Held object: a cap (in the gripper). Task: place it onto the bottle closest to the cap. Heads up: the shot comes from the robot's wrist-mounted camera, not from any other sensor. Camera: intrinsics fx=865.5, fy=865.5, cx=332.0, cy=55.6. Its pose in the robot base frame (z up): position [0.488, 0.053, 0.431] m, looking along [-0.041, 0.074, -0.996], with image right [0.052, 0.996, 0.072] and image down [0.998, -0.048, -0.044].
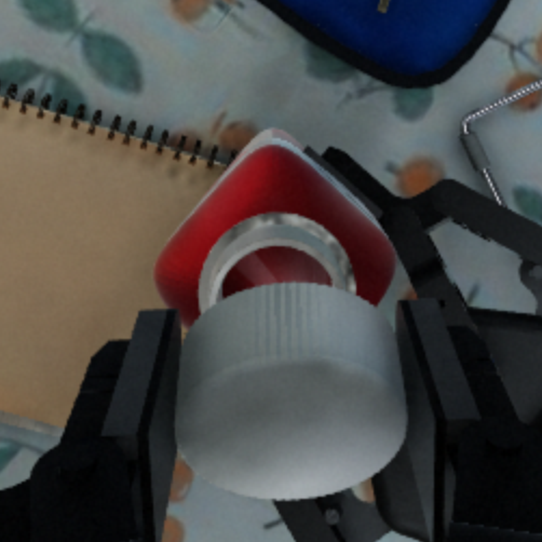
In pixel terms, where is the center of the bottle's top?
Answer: (277, 307)
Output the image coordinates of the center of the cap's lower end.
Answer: (290, 357)
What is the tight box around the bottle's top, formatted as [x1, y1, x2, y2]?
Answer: [208, 238, 346, 377]
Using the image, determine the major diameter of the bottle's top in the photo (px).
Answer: 142 px
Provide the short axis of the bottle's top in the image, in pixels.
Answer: 137 px
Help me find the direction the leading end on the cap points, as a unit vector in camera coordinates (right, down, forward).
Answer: [-0.06, -0.54, 0.84]
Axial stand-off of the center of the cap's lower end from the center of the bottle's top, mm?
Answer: Unclear when looking along the axis: about 33 to 56 mm. A side view would help.
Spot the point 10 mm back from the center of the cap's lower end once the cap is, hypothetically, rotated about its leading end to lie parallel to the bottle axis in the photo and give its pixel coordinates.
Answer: (291, 374)
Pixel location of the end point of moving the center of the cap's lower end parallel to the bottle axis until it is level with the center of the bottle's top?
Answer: (285, 300)
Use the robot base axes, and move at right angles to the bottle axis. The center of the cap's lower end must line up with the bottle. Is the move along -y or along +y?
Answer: -y
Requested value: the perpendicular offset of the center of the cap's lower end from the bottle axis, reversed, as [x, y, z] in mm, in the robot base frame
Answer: [1.5, -2.1, 0.0]
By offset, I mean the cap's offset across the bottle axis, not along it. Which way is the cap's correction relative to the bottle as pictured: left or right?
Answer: Left
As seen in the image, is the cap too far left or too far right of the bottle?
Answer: Too far right
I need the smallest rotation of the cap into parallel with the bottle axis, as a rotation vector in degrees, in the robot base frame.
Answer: [-2, -35, 0]
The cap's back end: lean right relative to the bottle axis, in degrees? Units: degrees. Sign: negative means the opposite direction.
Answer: 0
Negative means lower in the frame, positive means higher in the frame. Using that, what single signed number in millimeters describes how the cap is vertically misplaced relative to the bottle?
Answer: +2 mm
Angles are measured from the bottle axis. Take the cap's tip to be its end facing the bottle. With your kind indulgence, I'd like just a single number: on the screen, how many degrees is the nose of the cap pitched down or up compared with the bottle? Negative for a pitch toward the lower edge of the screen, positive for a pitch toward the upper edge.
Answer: +35°
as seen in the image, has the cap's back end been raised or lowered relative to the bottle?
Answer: it's been lowered.
